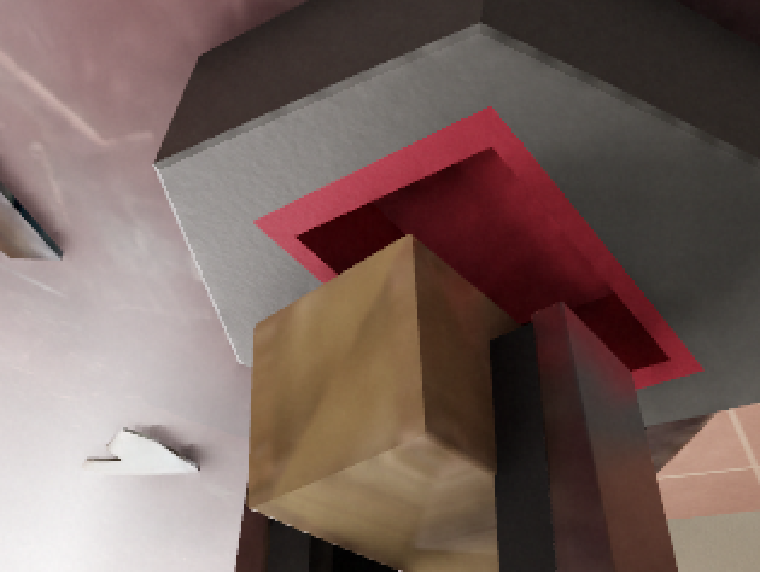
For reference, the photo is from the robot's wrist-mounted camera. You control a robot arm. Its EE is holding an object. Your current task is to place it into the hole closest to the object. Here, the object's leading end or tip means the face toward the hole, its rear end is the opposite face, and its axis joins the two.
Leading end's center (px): (433,356)
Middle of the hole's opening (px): (493,303)
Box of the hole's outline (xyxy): [303, 146, 665, 409]
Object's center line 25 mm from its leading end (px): (445,509)
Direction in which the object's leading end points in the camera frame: [-0.06, -0.75, 0.66]
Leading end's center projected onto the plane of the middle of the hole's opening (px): (440,313)
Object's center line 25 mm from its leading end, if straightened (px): (408,509)
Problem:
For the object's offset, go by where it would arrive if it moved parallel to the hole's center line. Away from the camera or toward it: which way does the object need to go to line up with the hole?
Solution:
toward
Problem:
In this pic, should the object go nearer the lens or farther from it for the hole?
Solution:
Nearer
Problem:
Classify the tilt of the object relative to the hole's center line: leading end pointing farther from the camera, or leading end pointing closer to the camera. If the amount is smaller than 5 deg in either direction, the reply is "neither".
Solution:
neither
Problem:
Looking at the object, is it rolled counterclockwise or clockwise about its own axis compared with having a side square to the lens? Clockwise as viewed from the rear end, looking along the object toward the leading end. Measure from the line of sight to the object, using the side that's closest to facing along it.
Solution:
Counterclockwise
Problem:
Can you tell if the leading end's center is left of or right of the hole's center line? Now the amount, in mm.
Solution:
Left, 7.8 mm
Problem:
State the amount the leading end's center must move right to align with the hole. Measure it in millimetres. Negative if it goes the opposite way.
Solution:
7.8
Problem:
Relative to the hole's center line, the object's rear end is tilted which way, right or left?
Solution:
Right
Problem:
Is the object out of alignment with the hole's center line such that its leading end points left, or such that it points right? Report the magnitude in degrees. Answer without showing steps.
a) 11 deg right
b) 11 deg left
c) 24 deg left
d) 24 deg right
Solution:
b
